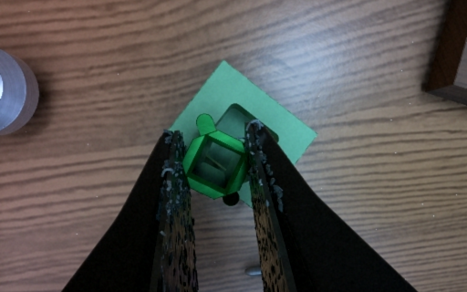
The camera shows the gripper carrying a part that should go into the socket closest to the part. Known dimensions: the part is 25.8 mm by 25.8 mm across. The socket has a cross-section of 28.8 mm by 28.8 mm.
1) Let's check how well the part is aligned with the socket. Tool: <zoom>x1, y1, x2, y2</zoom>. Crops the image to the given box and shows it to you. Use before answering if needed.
<zoom>110, 10, 330, 230</zoom>
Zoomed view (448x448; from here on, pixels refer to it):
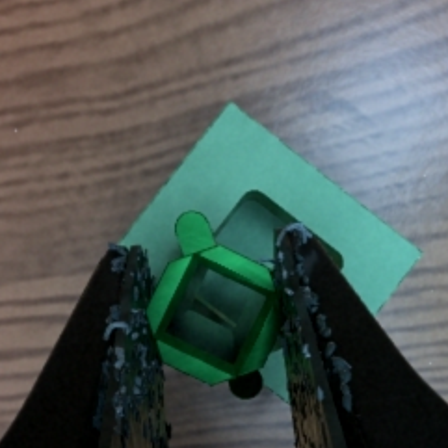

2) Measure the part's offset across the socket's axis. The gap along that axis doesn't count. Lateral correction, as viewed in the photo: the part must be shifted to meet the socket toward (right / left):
Right

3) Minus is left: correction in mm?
9.5 mm

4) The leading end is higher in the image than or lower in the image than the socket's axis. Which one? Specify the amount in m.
0.0060 m lower

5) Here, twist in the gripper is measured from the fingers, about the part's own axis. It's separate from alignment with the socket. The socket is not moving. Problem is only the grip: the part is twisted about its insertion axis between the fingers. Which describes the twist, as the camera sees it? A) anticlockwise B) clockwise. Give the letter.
B

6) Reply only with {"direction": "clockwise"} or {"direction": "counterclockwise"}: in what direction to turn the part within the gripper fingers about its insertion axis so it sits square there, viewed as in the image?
{"direction": "counterclockwise"}

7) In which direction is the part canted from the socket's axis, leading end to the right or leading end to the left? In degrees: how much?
1 degree right

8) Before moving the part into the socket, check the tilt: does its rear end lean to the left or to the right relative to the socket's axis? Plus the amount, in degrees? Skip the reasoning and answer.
1 degree left

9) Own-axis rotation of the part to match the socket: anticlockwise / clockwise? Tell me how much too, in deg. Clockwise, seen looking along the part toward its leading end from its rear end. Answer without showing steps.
12 degrees clockwise

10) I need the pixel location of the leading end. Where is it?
[221, 297]

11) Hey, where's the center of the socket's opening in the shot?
[263, 271]

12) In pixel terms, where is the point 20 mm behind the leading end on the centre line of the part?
[219, 303]

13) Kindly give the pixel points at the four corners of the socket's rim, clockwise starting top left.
[251, 184], [349, 260], [274, 358], [175, 282]

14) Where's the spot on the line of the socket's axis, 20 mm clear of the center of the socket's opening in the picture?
[269, 269]

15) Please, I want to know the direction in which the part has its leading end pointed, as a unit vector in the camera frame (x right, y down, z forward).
[-0.03, -0.01, 1.00]

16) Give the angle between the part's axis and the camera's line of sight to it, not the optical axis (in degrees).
3

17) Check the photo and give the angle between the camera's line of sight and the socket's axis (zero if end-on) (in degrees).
4

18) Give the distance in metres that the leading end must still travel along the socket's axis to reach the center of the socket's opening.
Unclear from nearly end-on: about 0.0010 to 0.0150 m. A look from the side would settle it.

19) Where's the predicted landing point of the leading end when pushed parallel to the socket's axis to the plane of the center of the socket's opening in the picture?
[222, 296]
